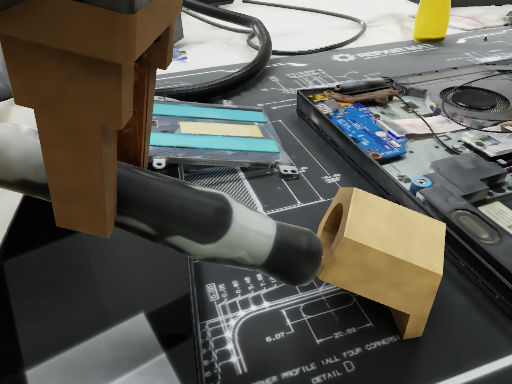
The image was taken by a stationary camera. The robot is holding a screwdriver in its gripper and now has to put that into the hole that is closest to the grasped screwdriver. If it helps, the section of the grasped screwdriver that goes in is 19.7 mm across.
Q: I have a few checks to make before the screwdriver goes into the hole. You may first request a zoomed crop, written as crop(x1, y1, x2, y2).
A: crop(80, 114, 350, 384)
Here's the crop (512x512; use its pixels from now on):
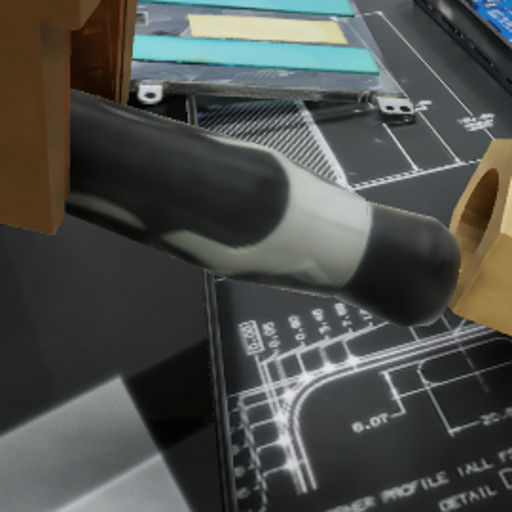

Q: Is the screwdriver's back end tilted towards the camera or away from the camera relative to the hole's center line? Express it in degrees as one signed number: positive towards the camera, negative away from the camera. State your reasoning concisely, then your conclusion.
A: If it were straight, the screwdriver would be seen about 77° from end-on
It's seen about 69° from end-on
Its back end leans 77 - 69 = 8° towards the camera, so its leading end points away from the camera
So: 8

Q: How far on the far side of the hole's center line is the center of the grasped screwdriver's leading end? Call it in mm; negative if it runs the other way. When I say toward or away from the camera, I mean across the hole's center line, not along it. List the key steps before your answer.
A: Leading end at (439, 280), hole at (473, 219)
Gap along the axis ≈ 5.1 mm
Pushed straight in, it lands at (467, 290)
Its miss has a component of 19.0 px towards the camera
Scale that way ≈ 1.52 px/mm
Offset = 19.0 / 1.52 = 12.5 mm
So: -12.5

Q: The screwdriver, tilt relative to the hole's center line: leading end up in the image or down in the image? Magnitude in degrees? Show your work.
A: Leading end at (439, 280)
50 mm back along its center line: (147, 176)
If it were straight, that would be at (154, 169)
The difference has a component of 7.7 px down in the image
At about 6.37 px/mm, that's 7.7 / 6.37 = 1.2 mm
Its back end leans asin(1.2 / 50) = 1° that way, so its leading end points up in the image
So: up, 1°

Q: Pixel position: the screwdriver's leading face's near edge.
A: (456, 289)

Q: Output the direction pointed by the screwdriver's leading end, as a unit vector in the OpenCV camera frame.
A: [0.92, 0.35, 0.18]

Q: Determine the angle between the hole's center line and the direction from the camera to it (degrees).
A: 76°
